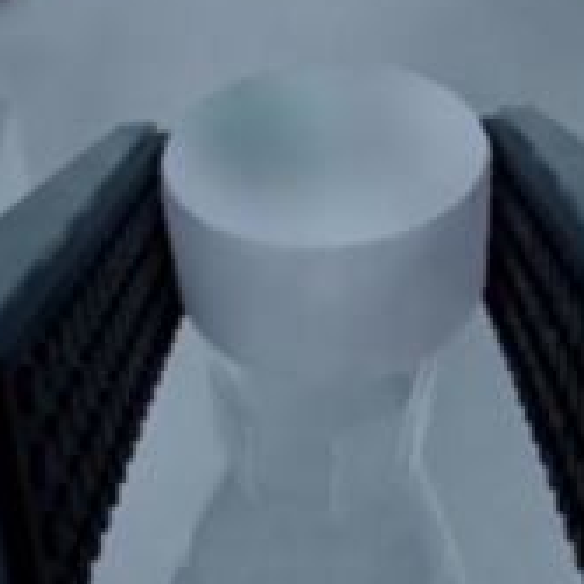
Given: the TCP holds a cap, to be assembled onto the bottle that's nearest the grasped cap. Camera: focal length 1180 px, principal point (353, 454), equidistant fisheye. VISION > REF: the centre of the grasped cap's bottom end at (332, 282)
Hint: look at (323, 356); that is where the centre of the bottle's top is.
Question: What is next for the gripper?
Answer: Swing the cap's rear end 5° right, pivoting on its leading end. Move the cap 3.9 mm farther from the camera. Then push it straight on.

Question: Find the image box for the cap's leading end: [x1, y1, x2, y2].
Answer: [184, 192, 482, 391]

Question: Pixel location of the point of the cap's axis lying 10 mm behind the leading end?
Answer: (328, 210)

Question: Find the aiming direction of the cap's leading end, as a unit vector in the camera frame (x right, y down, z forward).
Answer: [0.03, 0.64, 0.76]

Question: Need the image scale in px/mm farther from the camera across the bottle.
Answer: 6.0

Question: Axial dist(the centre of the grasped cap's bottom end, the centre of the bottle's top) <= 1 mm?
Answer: no

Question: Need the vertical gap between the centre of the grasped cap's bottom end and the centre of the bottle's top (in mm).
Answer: 16.1

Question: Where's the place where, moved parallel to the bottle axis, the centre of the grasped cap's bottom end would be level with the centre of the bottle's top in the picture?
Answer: (327, 380)

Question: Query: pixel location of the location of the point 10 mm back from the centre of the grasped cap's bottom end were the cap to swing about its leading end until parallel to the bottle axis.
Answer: (336, 212)
